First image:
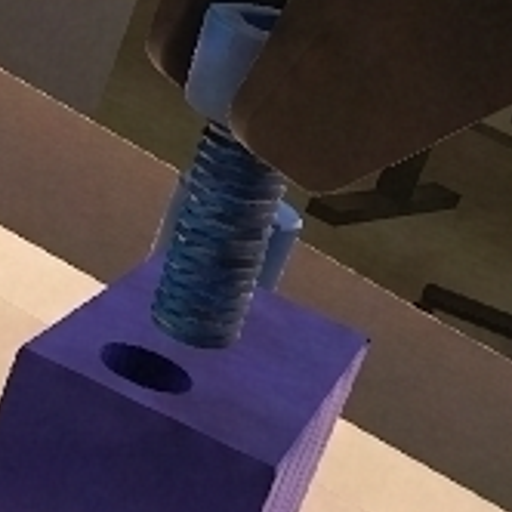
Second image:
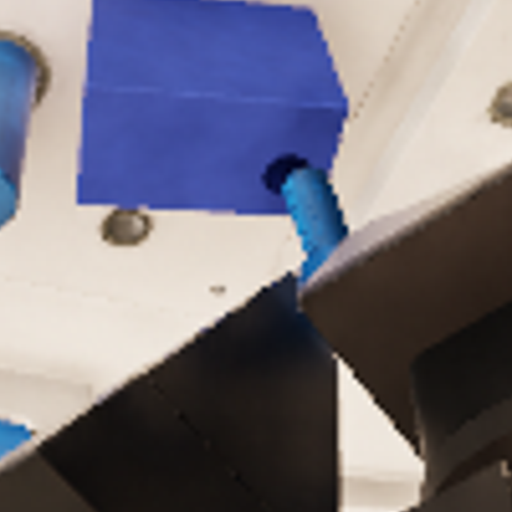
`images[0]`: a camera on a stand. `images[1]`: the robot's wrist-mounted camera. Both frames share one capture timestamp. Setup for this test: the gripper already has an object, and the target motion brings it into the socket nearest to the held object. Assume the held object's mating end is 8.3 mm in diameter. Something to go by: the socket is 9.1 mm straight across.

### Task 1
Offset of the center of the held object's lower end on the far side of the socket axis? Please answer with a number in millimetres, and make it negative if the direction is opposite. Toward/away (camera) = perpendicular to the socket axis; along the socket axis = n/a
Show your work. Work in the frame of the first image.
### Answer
The first image: leading end at (193, 326), socket at (145, 367)
The second image: leading end at (306, 184), socket at (287, 175)
Let g be the gap along the axis, d the offset away from the first image's camera, and s the offset to the right in the first image
s ≈ 2.7 mm
In the first image it looks 4.9 mm out along the axis: 0.93 g + 0.36 d = 4.9
In the second image it looks 2.7 mm across the axis (right is positive): -0.98 d + 0.2 s = 2.7
Solving: g = 6.1 mm, d = -2.2 mm
Final answer: -2.2
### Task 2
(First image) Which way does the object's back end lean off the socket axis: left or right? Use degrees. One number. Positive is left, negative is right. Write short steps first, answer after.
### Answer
Leading end at (193, 326)
10 mm back along its center line: (223, 223)
If it were straight, that would be at (234, 224)
The difference has a component of 9.7 px left
At about 11.64 px/mm, that's 9.7 / 11.64 = 0.8 mm
Its back end leans asin(0.8 / 10) = 5° that way, so its leading end points right
Final answer: +5
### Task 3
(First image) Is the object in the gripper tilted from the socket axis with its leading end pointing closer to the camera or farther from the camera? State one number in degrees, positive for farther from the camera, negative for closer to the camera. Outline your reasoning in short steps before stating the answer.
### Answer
If it were straight, the object would be seen about 71° from end-on
It's seen about 66° from end-on
Its back end leans 71 - 66 = 5° closer to the camera, so its leading end points farther from the camera
Final answer: +5
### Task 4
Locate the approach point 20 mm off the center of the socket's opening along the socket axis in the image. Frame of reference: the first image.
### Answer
(223, 166)
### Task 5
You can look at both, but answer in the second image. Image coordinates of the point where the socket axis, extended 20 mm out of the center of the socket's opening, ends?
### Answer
(306, 251)
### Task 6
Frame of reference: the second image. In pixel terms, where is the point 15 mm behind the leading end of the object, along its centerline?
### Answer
(328, 247)
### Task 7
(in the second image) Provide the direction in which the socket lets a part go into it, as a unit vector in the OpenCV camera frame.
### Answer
[-0.19, -0.64, 0.75]
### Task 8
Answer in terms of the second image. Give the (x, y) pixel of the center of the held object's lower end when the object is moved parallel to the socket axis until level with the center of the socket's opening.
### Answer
(300, 162)
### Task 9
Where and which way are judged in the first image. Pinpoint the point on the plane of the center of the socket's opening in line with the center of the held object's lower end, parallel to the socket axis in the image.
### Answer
(170, 387)
